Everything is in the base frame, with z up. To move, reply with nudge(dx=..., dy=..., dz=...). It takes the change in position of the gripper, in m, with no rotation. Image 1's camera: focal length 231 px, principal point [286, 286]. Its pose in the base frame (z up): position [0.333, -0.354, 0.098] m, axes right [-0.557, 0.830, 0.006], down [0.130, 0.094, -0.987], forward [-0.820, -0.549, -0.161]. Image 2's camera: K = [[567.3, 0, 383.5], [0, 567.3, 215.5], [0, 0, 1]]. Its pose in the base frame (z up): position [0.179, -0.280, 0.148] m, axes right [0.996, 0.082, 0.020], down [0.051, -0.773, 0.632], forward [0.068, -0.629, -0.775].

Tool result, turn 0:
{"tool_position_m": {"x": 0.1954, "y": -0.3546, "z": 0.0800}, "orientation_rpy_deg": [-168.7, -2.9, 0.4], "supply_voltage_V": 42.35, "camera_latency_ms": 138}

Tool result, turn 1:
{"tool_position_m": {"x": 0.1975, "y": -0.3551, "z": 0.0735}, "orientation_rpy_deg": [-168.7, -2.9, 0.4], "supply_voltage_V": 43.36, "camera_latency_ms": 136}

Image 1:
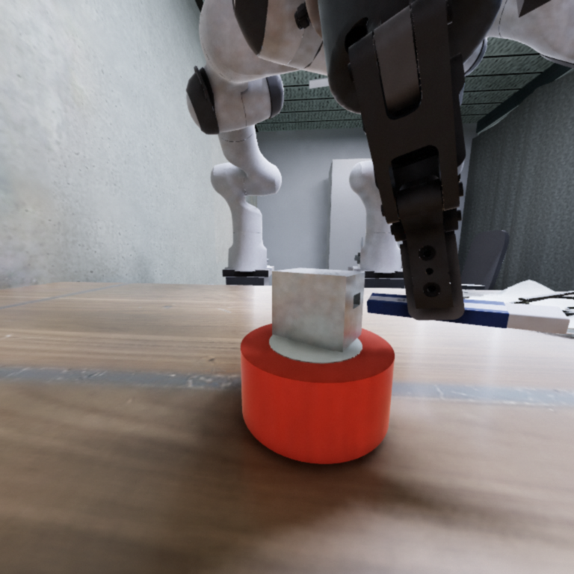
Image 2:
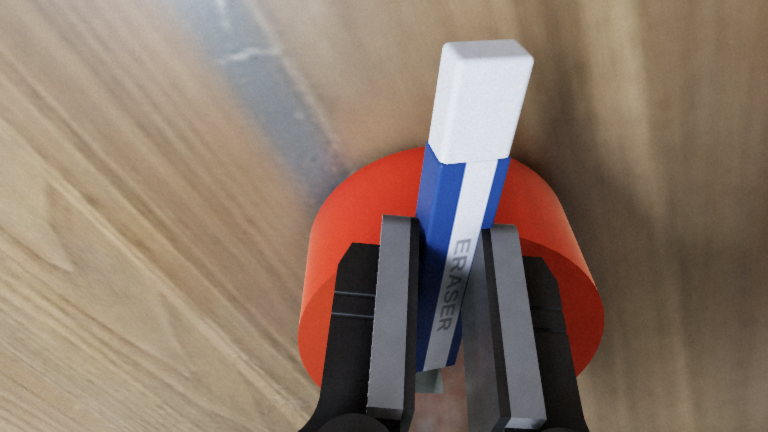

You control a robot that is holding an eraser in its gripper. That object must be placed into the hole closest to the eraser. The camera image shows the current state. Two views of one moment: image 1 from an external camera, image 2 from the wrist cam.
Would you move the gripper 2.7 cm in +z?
nudge(dx=0.0000, dy=0.0000, dz=0.0270)

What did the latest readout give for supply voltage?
43.36 V

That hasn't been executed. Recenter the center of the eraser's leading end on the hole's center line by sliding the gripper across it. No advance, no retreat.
nudge(dx=-0.0015, dy=0.0000, dz=0.0000)
